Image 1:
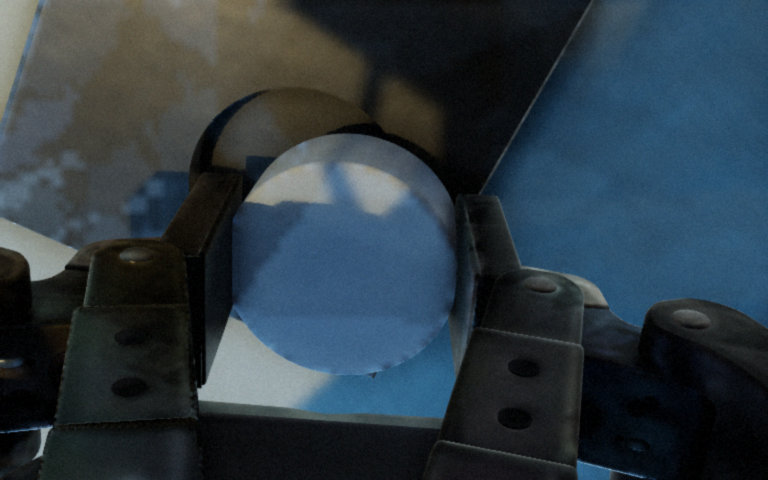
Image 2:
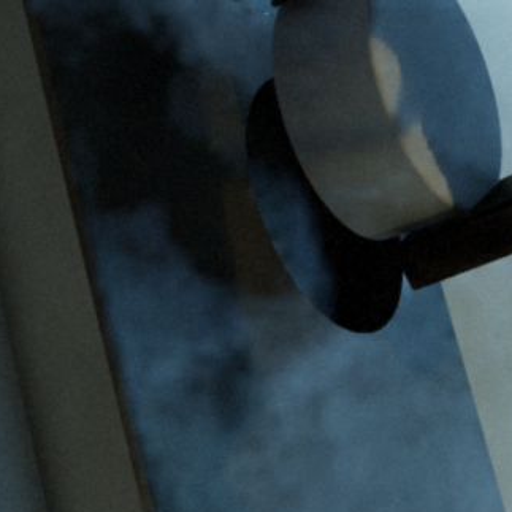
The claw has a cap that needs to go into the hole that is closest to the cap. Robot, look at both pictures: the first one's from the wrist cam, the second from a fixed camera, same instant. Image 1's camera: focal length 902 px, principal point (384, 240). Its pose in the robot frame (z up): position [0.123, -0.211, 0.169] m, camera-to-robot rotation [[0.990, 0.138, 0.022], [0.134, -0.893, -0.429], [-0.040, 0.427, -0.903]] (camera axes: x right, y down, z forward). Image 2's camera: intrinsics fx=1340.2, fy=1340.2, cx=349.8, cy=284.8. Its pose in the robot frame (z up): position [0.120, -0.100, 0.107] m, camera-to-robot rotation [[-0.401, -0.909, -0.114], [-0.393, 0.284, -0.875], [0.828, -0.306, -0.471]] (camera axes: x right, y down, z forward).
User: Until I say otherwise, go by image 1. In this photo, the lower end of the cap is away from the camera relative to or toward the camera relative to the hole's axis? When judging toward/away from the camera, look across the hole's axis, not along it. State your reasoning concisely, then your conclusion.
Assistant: Image 1: leading end at (351, 238), hole at (297, 193)
Image 2: leading end at (349, 112), hole at (330, 203)
Let g be the gap along the axis, d the offset away from image 1's camera, and s the offset to the right in image 1
s ≈ 11.6 mm
In image 1 it looks 4.6 mm out along the axis: 0.4 g + 0.91 d - 0.08 s = 4.6
In image 2 it looks 7.7 mm out along the axis: 0.89 g + 0.46 d + 0.03 s = 7.7
Solving: g = 6.6 mm, d = 3.2 mm
Answer: Away
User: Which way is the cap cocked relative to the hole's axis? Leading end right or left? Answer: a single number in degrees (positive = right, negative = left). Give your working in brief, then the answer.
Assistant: Leading end at (351, 238)
10 mm back along its center line: (343, 260)
If it were straight, that would be at (347, 262)
The difference has a component of 4.0 px left
At about 5.83 px/mm, that's 4.0 / 5.83 = 0.7 mm
Its rear end leans asin(0.7 / 10) = 4° that way, so its leading end points right
Answer: 4
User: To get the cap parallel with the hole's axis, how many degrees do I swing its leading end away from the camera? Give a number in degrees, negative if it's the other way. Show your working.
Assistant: Leading end at (351, 238)
10 mm back along its center line: (343, 260)
If it were straight, that would be at (347, 262)
The difference has a component of 1.0 px toward the camera
At about 5.19 px/mm, that's 1.0 / 5.19 = 0.2 mm
Its rear end leans asin(0.2 / 10) = 1° that way, so its leading end points away from the camera
Answer: -1
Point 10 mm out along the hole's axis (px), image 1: (290, 215)
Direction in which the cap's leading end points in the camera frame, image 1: [0.10, -0.39, 0.91]
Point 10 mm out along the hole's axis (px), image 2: (386, 180)
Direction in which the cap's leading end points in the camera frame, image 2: [-0.84, 0.24, 0.49]
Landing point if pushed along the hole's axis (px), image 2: (311, 128)
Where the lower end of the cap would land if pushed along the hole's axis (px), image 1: (353, 222)
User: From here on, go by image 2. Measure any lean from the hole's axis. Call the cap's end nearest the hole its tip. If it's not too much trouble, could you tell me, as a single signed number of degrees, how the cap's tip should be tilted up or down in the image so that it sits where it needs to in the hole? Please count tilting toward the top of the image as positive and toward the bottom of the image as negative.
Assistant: -4°
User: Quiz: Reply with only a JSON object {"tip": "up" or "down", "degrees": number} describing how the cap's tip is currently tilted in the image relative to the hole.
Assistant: {"tip": "up", "degrees": 4}
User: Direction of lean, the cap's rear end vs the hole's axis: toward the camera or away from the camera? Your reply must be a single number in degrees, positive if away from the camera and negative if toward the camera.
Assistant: -1
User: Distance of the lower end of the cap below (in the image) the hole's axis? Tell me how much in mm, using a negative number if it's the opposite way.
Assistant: -11.3
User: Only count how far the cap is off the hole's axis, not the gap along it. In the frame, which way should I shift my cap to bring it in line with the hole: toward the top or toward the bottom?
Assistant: bottom
